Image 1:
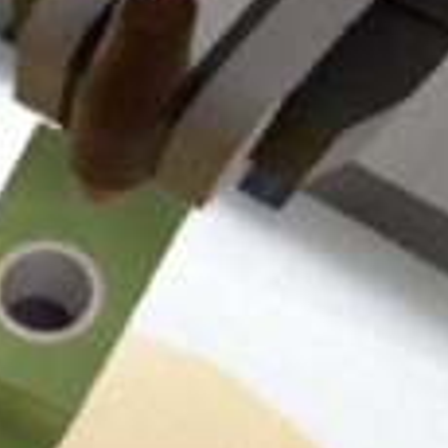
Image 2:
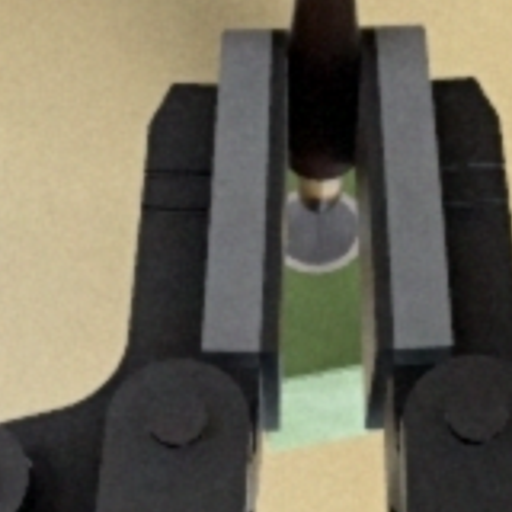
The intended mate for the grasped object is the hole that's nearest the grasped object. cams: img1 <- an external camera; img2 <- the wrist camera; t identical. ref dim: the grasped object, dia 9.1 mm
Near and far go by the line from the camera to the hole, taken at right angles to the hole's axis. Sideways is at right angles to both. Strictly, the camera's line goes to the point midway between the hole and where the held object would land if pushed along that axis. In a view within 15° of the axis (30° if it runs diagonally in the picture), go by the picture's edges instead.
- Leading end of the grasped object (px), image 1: (104, 184)
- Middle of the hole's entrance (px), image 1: (45, 291)
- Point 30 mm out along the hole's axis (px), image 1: (61, 223)
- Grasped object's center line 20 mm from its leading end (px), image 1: (125, 117)
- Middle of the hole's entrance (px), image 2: (316, 229)
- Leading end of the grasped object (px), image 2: (319, 195)
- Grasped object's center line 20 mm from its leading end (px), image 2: (322, 105)
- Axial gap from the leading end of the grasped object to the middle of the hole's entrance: 24.1 mm
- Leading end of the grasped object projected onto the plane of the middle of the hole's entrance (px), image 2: (316, 279)
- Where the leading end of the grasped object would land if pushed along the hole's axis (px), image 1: (85, 245)
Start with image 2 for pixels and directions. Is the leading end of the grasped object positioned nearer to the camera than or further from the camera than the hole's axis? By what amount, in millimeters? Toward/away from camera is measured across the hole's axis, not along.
7.9 mm nearer
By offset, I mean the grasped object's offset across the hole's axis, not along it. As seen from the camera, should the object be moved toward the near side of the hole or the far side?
far
